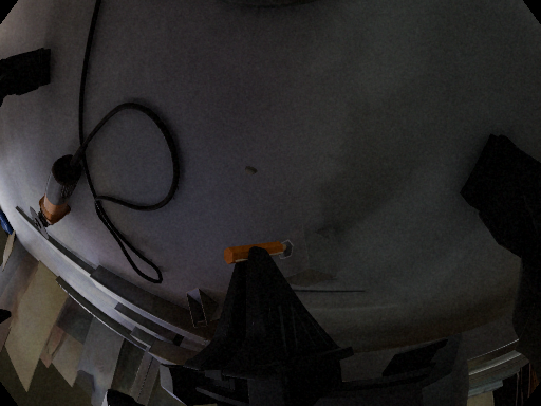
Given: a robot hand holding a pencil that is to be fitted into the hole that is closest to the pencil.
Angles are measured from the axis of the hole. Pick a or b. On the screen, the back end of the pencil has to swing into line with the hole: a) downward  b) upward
b
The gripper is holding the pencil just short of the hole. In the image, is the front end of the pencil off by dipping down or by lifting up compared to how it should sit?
up
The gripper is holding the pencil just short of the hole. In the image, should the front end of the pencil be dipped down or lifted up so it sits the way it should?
down
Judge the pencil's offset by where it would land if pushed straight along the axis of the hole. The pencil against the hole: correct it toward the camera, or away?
away
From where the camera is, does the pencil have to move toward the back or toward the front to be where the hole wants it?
back
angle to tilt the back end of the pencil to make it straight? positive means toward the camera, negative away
-9°
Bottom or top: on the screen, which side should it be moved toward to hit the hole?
bottom
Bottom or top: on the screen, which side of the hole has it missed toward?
top
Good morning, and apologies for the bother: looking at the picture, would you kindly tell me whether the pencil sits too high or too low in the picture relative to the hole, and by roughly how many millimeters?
Too high, by 2.6 mm
